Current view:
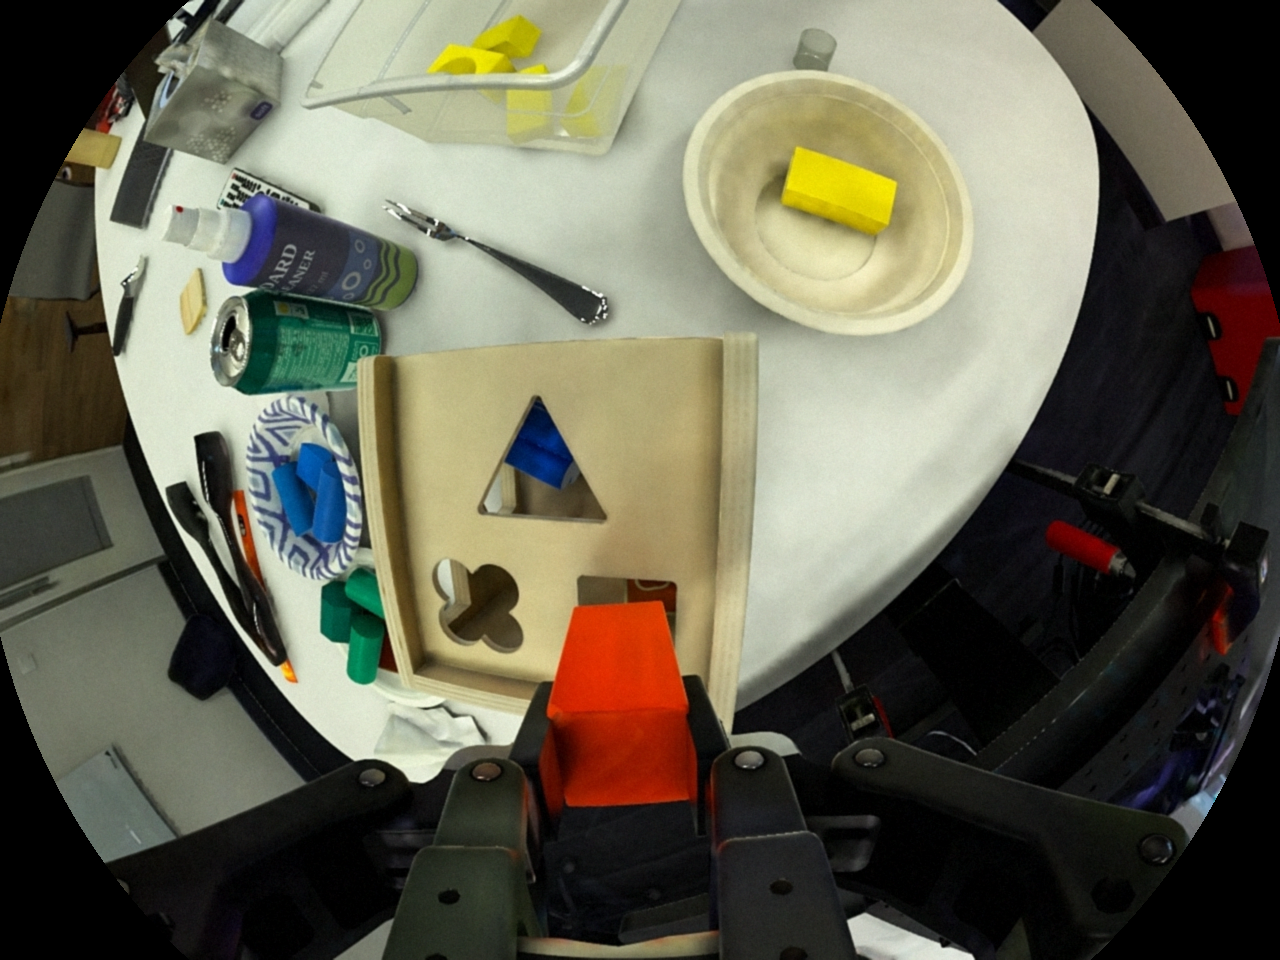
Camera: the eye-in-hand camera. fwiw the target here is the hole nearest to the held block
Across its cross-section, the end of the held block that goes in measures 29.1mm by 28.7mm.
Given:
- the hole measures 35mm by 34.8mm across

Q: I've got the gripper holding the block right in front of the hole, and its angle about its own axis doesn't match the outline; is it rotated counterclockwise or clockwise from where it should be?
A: It's rotated 4.6° counterclockwise from where it should be.

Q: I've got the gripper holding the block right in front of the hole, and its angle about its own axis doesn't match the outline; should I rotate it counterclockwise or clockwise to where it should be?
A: Rotate it 4.6° clockwise.

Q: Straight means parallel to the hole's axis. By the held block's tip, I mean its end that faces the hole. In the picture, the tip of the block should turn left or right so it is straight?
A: right

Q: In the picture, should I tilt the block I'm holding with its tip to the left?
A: No

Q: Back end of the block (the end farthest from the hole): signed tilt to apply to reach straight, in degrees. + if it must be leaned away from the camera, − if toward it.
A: 8.5°

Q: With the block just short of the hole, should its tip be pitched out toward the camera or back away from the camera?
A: Out toward the camera

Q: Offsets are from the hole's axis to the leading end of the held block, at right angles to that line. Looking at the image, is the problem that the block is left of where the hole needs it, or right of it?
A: It's right of it.

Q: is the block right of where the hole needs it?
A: yes
